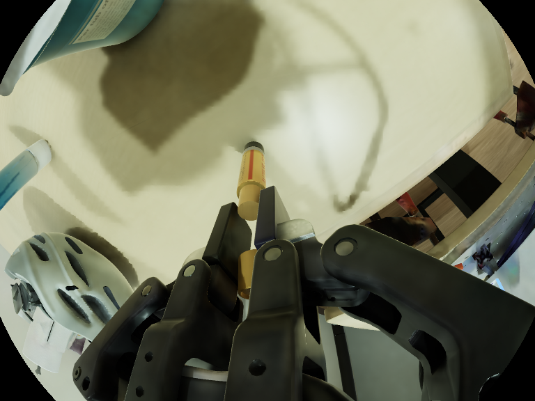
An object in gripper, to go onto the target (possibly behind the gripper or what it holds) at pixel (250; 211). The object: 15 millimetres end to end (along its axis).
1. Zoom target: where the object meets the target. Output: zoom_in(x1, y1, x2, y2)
zoom_in(210, 190, 310, 290)
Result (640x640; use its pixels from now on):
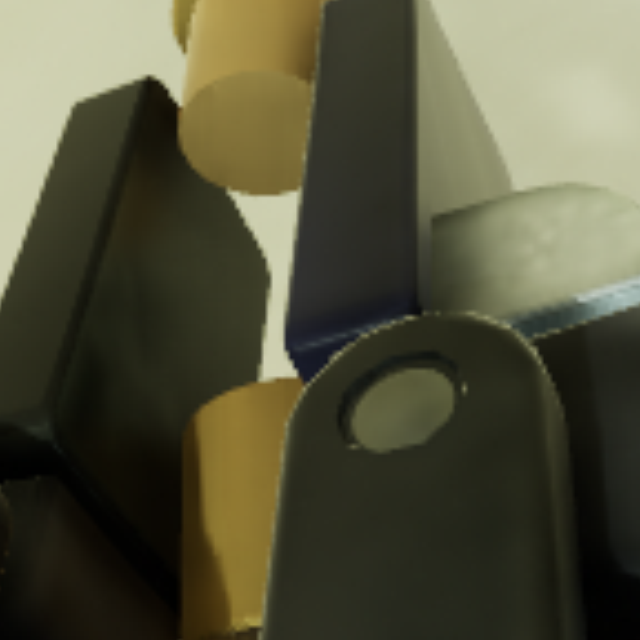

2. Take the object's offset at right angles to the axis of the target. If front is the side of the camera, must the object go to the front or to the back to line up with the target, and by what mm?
To the front, 7.9 mm.

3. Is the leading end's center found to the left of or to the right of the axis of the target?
right

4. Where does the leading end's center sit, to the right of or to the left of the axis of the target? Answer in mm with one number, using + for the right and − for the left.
3.1

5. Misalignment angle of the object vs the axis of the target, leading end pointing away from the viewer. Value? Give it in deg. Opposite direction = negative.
-4.6

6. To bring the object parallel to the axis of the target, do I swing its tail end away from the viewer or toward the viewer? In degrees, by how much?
4.6 deg toward

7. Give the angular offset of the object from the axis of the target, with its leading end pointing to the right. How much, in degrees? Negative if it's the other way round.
-2.5

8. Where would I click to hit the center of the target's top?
(261, 135)

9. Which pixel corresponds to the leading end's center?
(304, 437)

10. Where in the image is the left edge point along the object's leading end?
(182, 439)

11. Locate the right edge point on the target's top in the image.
(345, 137)

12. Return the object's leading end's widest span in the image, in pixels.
244

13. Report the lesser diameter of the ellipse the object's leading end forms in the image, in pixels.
122

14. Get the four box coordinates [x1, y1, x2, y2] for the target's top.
[179, 70, 344, 195]

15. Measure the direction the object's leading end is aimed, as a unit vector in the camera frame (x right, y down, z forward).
[-0.07, -0.68, 0.73]

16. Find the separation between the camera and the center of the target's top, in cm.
8.9 cm

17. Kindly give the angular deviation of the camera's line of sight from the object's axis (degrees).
59.5

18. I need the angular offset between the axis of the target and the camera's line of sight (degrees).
41.4

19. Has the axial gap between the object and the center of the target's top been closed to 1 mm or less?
no

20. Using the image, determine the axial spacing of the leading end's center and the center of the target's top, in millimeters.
19.7

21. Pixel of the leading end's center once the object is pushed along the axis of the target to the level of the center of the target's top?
(304, 217)

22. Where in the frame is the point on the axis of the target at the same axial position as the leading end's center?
(253, 359)
